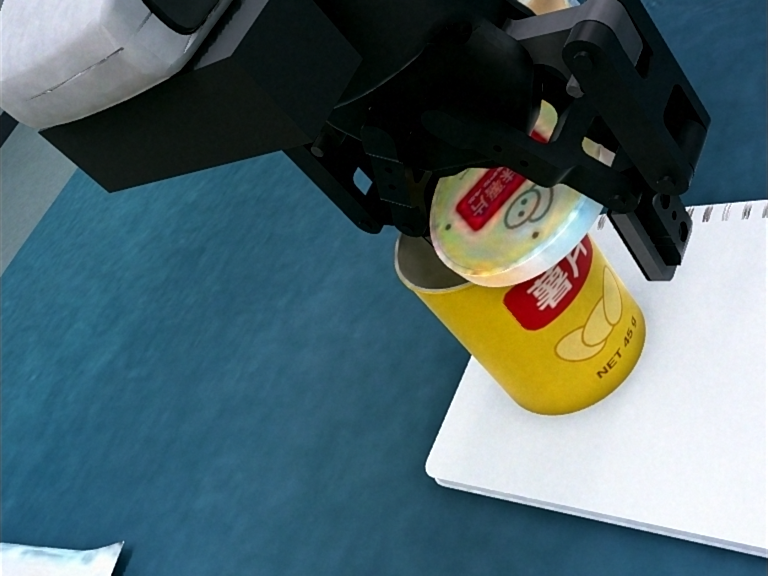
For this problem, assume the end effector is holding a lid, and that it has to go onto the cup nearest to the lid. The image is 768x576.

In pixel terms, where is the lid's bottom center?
(524, 192)

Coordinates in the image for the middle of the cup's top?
(469, 219)

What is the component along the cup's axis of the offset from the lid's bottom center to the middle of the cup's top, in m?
0.011 m

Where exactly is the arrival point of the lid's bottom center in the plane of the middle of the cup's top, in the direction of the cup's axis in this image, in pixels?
(539, 212)

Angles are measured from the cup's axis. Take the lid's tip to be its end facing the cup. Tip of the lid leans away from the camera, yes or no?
Yes

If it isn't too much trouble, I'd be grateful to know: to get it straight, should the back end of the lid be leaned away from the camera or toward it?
Away

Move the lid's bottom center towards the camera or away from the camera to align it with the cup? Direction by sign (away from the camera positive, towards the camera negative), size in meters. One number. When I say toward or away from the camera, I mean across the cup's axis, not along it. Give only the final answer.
0.022

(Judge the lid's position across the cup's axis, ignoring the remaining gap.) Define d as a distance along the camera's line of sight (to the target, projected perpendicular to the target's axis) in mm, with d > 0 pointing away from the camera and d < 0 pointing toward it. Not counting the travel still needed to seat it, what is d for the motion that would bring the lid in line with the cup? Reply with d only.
22

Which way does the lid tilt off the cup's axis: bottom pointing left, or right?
Right

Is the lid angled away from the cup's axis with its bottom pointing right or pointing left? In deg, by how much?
Right, 12°
